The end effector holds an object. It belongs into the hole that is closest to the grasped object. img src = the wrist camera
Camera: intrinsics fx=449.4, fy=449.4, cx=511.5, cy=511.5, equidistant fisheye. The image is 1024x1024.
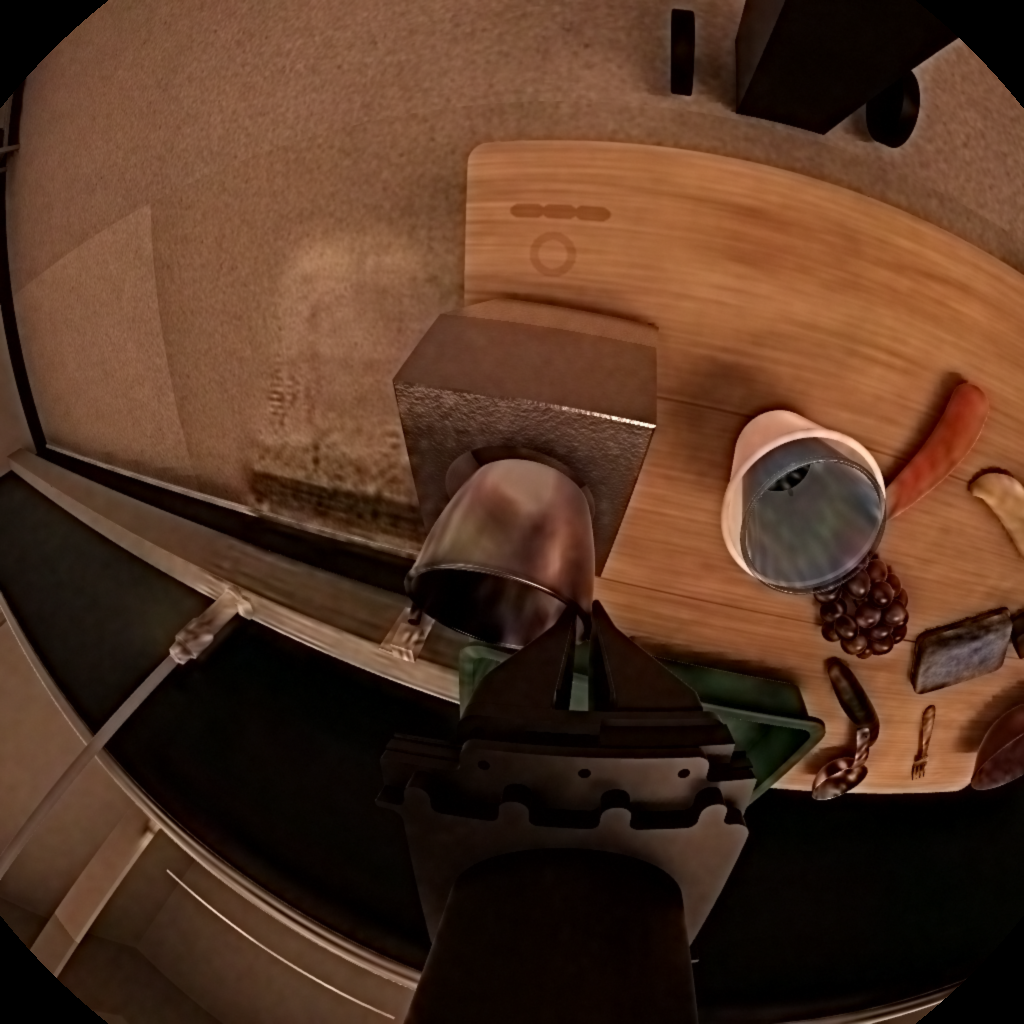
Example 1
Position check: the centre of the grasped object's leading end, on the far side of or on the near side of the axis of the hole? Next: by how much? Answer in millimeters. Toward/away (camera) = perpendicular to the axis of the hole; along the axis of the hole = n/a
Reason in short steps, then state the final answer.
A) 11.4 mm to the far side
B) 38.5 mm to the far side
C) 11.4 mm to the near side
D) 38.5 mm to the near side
Leading end at (528,497), hole at (518,501)
Gap along the axis ≈ 5.1 mm
Pushed straight in, it lands at (530,489)
Its miss has a component of 15.2 px to the near side
Scale that way ≈ 1.33 px/mm
Offset = 15.2 / 1.33 = 11.4 mm
Answer: C
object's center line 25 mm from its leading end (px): (515,544)
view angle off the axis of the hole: 53°
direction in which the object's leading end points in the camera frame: [0.24, -0.79, 0.56]
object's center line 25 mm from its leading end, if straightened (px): (515,544)
